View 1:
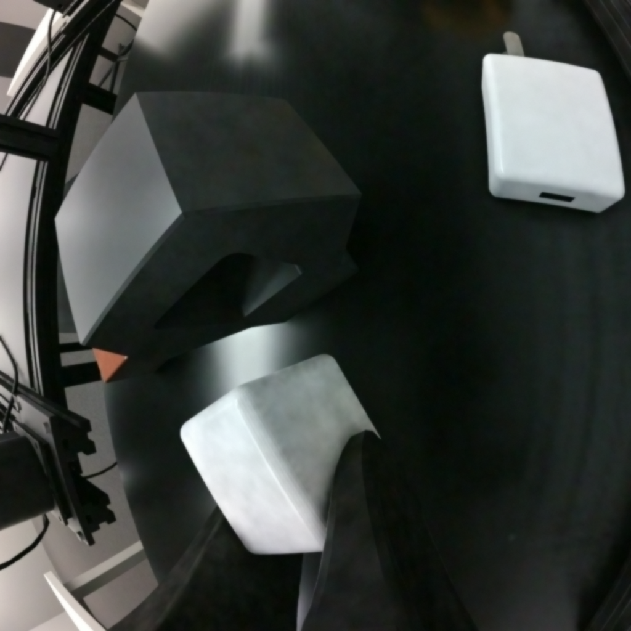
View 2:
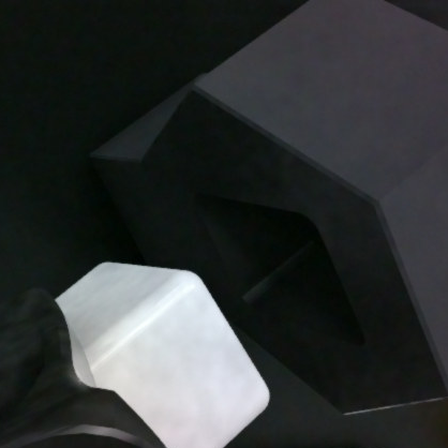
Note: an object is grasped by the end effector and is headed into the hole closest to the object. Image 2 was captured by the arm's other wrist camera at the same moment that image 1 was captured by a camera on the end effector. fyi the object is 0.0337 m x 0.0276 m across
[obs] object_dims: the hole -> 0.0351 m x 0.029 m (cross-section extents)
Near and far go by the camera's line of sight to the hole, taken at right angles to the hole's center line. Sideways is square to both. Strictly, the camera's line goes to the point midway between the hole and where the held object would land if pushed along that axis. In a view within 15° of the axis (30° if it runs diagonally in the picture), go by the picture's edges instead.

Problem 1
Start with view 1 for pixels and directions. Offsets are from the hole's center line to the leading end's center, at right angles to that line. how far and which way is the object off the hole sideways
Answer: 6.0 mm left
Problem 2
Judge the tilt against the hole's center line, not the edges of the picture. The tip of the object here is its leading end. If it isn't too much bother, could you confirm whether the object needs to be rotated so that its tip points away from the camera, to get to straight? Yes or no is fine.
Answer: No
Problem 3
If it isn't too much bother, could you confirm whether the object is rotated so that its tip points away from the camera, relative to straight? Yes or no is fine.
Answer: Yes
